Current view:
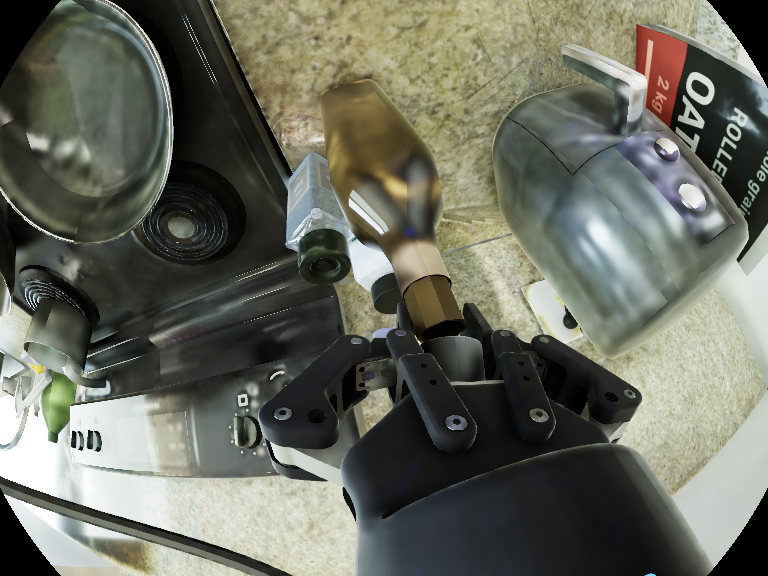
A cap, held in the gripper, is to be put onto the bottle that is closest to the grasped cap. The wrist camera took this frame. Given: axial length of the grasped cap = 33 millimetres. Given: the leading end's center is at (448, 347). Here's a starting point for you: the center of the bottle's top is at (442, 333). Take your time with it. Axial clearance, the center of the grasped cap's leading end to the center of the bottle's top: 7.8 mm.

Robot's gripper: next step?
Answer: Tilt the cap's back end 14 degrees to the right, pivoting on its leading end. Then push it straight on.

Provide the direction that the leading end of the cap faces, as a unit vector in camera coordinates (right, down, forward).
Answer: [0.02, -0.86, 0.52]

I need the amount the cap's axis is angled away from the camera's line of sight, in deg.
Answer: 71 degrees

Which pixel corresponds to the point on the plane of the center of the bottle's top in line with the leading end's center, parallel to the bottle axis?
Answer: (443, 332)

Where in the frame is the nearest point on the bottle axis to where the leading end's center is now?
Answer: (447, 347)
